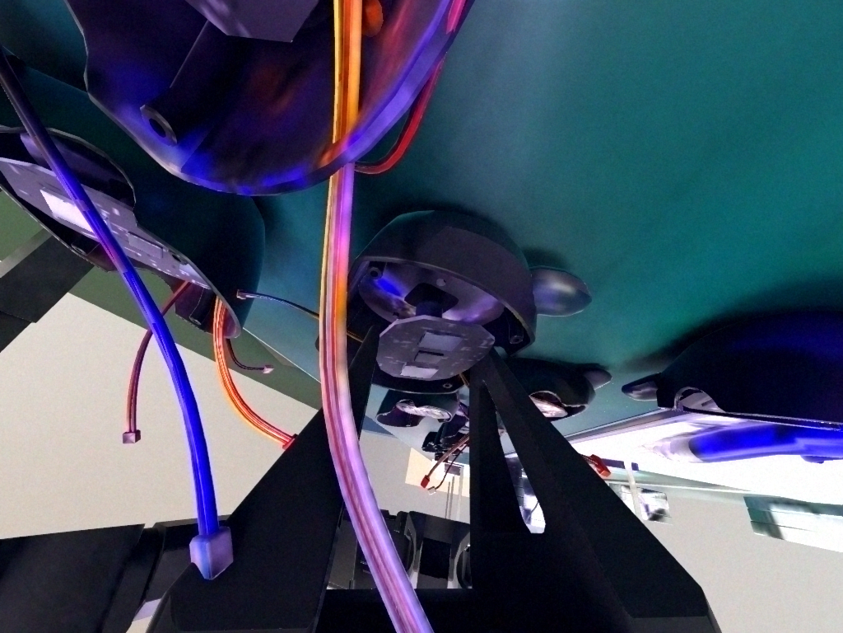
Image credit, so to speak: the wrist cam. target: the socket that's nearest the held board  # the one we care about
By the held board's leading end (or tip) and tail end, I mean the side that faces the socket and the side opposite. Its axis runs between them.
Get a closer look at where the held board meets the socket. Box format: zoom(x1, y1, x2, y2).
zoom(370, 250, 490, 370)
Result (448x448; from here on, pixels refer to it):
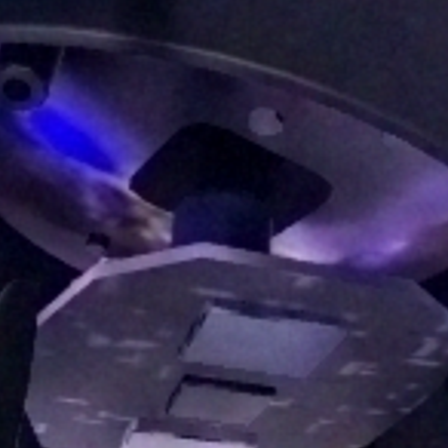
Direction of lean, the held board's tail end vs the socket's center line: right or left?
Right
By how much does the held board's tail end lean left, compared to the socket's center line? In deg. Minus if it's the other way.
-7
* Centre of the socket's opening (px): (227, 188)
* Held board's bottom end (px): (222, 209)
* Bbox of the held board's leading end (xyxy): [173, 182, 271, 234]
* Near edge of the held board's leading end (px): (227, 182)
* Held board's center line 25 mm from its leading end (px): (212, 404)
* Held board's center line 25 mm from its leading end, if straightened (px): (184, 401)
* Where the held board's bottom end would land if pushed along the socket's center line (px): (226, 187)
